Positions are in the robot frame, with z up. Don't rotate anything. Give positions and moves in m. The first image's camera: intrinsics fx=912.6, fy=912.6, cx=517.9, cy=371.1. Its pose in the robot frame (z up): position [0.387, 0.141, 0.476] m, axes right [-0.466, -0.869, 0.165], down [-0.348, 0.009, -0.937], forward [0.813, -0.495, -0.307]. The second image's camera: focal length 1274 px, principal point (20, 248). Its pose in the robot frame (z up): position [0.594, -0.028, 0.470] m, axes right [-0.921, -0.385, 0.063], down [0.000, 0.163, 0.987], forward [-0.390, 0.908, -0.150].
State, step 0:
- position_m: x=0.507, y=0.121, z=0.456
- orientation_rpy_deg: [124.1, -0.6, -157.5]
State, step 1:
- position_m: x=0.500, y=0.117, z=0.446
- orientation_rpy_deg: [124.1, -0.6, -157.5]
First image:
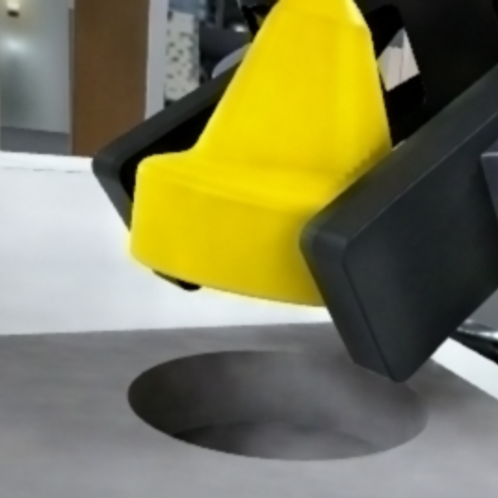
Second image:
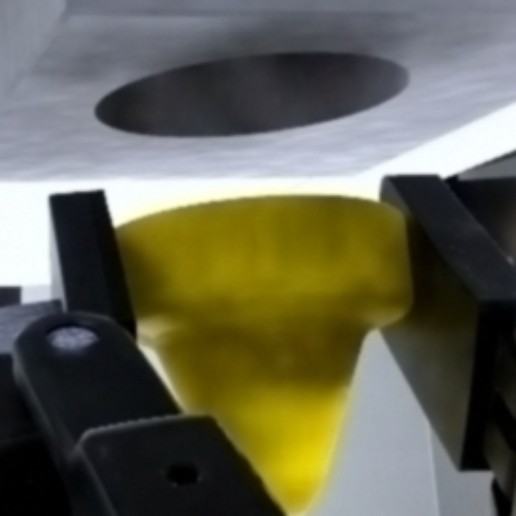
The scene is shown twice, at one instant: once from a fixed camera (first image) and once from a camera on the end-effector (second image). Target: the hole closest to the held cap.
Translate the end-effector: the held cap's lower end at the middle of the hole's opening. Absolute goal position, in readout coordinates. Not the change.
x=0.499, y=0.116, z=0.429
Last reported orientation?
[124.1, -0.6, -157.5]
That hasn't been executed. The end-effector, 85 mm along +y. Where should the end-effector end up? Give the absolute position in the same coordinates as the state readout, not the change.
x=0.500, y=0.202, z=0.446
